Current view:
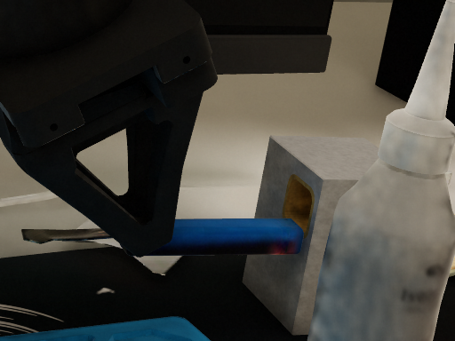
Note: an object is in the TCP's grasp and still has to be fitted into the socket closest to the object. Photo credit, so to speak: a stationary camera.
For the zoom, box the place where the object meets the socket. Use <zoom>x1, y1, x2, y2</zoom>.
<zoom>190, 141, 390, 341</zoom>
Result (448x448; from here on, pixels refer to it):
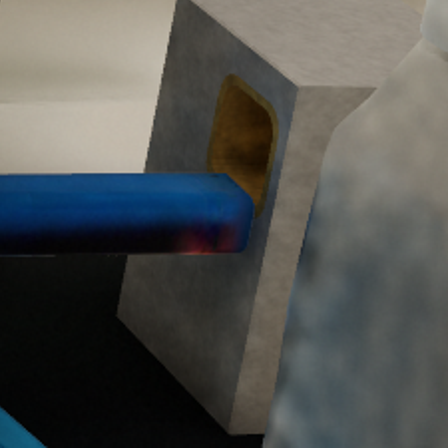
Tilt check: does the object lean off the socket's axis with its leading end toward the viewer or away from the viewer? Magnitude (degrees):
1° away
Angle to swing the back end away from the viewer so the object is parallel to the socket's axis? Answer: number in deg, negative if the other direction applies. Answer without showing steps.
1
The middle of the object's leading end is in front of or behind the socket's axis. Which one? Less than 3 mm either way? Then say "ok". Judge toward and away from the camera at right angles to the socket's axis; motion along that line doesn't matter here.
ok
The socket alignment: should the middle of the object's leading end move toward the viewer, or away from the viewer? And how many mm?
0.5 mm away
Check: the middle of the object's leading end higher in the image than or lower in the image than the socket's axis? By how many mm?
11.8 mm lower
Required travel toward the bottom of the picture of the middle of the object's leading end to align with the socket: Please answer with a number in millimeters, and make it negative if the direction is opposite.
-11.8
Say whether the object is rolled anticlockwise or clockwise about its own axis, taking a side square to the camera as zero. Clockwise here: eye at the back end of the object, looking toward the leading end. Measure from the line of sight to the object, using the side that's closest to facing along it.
clockwise
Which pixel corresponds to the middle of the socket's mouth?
(242, 143)
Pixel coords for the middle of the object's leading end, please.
(240, 212)
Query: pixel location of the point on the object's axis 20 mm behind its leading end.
(137, 213)
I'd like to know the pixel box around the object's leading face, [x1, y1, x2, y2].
[219, 173, 260, 251]
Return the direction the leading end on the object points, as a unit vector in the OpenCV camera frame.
[0.89, 0.01, 0.45]
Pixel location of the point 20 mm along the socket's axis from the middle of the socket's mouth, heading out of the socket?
(138, 143)
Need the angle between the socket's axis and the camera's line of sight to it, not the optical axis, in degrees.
61
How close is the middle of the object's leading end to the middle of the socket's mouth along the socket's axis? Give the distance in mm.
0.7 mm
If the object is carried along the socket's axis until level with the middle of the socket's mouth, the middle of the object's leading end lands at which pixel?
(244, 212)
